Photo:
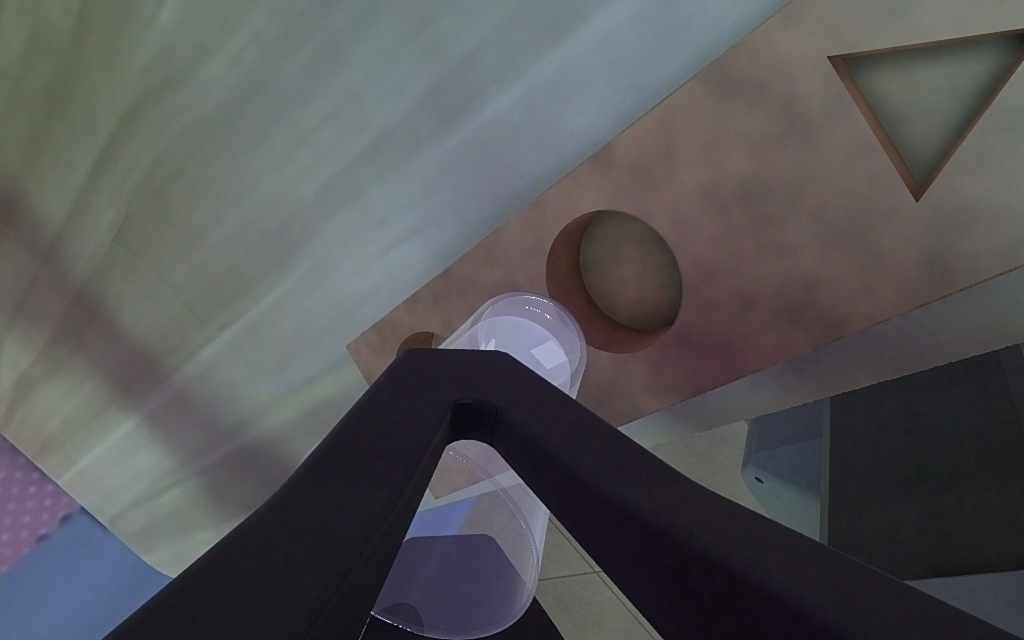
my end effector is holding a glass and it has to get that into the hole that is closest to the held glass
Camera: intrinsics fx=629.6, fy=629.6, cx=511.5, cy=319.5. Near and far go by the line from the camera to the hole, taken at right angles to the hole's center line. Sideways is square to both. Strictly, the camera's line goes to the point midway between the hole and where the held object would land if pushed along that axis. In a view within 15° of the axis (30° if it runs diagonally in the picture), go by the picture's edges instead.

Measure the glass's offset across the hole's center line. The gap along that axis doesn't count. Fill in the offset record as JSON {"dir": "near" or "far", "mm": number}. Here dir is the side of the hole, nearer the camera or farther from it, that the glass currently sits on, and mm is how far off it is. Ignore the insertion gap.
{"dir": "far", "mm": 17.6}
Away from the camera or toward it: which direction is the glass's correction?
Toward the camera.
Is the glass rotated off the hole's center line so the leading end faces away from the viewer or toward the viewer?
away
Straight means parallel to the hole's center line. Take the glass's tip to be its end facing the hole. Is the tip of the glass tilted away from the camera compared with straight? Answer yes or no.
yes
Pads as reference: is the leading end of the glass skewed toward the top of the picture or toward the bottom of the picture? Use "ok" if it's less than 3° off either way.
ok
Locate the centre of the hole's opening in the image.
[609, 284]
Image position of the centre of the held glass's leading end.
[528, 344]
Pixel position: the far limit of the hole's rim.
[558, 316]
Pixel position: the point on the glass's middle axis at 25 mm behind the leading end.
[487, 412]
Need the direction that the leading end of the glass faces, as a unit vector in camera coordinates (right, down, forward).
[0.29, -0.41, 0.86]
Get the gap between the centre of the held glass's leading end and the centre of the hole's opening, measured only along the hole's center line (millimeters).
8.7 mm
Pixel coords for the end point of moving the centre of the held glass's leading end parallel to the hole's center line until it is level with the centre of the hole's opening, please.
[550, 330]
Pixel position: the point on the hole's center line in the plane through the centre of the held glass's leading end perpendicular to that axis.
[588, 296]
